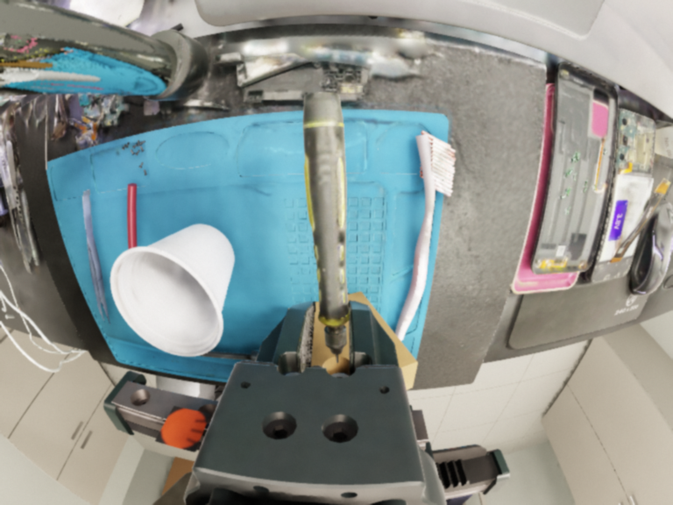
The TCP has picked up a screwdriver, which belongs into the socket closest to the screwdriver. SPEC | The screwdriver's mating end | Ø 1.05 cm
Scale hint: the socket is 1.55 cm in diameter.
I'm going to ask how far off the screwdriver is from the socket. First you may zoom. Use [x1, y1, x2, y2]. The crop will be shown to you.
[260, 280, 370, 390]
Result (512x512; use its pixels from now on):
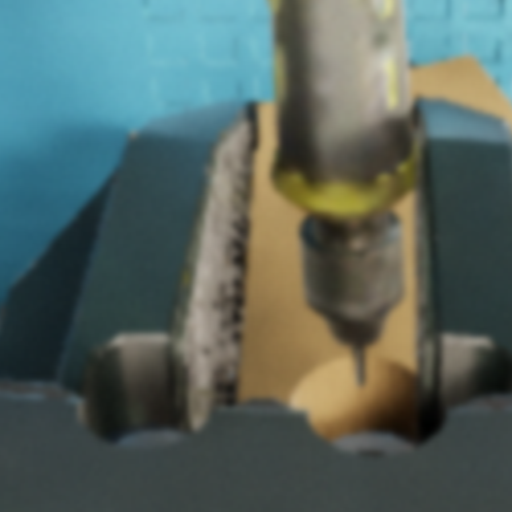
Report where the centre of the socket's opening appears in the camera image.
(360, 405)
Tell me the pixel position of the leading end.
(360, 385)
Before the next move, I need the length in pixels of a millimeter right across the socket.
9.1
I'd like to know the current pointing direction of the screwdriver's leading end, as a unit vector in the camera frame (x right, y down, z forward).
[0.05, 0.95, 0.31]
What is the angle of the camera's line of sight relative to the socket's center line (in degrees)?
41°
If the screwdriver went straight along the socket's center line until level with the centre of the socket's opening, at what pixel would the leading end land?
(362, 406)
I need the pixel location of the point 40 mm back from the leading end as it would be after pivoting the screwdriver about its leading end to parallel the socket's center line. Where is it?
(342, 91)
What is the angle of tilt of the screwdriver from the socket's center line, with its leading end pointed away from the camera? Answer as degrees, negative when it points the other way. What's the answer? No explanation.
-8
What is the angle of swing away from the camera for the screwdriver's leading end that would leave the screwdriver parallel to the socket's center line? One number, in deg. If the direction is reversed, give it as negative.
8
